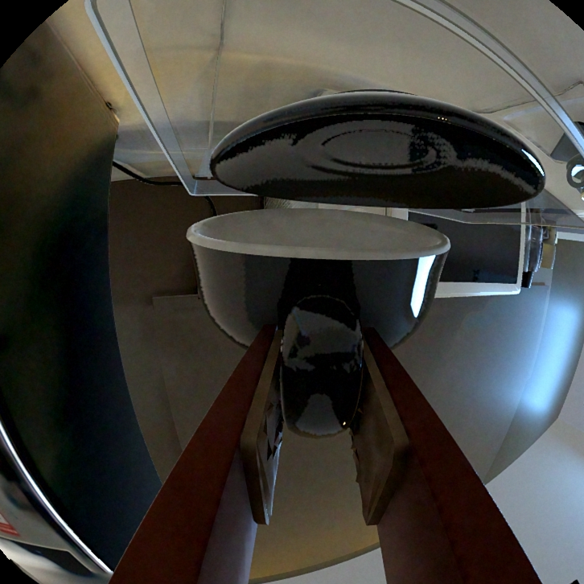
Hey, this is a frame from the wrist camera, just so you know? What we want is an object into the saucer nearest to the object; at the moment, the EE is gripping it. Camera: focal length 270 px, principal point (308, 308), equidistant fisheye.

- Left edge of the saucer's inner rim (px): (232, 186)
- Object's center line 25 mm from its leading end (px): (317, 274)

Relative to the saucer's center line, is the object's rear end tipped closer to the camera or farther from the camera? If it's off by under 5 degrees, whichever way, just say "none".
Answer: Farther

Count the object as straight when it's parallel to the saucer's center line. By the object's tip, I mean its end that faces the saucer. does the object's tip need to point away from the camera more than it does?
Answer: yes
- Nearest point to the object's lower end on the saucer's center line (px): (376, 223)
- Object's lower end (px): (319, 217)
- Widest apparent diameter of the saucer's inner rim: 320 px
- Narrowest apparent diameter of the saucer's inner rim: 90 px
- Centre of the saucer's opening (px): (377, 184)
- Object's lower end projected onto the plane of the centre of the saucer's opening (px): (320, 172)
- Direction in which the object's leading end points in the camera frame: [0.03, -0.90, -0.43]

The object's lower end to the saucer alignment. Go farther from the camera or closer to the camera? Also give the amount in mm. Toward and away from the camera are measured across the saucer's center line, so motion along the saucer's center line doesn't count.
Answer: 18.4 mm farther

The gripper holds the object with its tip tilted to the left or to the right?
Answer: The tip is tilted to the right.

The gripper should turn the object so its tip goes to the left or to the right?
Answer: So the tip goes to the left.
